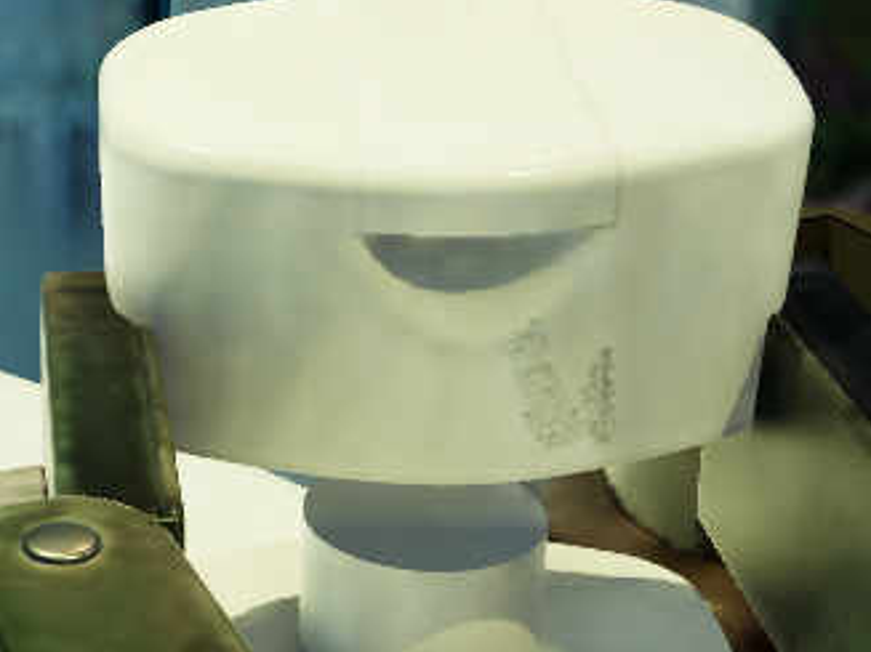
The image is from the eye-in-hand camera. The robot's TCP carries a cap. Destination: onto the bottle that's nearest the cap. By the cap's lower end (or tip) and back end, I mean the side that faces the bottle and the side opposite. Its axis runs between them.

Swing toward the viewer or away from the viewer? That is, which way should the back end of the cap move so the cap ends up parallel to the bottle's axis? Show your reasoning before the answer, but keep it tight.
If it were straight, the cap would be seen about 65° from end-on
It's seen about 57° from end-on
Its back end leans 65 - 57 = 8° toward the viewer, so its lower end points away from the viewer
Answer: Away

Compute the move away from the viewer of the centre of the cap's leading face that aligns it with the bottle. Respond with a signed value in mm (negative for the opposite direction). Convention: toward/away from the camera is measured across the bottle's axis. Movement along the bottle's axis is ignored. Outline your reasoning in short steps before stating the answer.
Lower end at (430, 360), bottle at (423, 508)
Gap along the axis ≈ 13.3 mm
Pushed straight on, it lands at (423, 526)
Its miss has a component of 17.6 px toward the viewer
Scale that way ≈ 6.47 px/mm
Offset = 17.6 / 6.47 = 2.7 mm
Answer: +2.7

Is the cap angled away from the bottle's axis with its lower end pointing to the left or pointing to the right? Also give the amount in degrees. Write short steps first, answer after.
Lower end at (430, 360)
20 mm back along its center line: (446, 111)
If it were straight, that would be at (441, 95)
The difference has a component of 5.6 px to the right
At about 14.96 px/mm, that's 5.6 / 14.96 = 0.4 mm
Its back end leans asin(0.4 / 20) = 1° that way, so its lower end points to the left
Answer: 1° left

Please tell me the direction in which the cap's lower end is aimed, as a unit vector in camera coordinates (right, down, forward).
[0.03, 0.88, 0.48]

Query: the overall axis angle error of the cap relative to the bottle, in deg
9
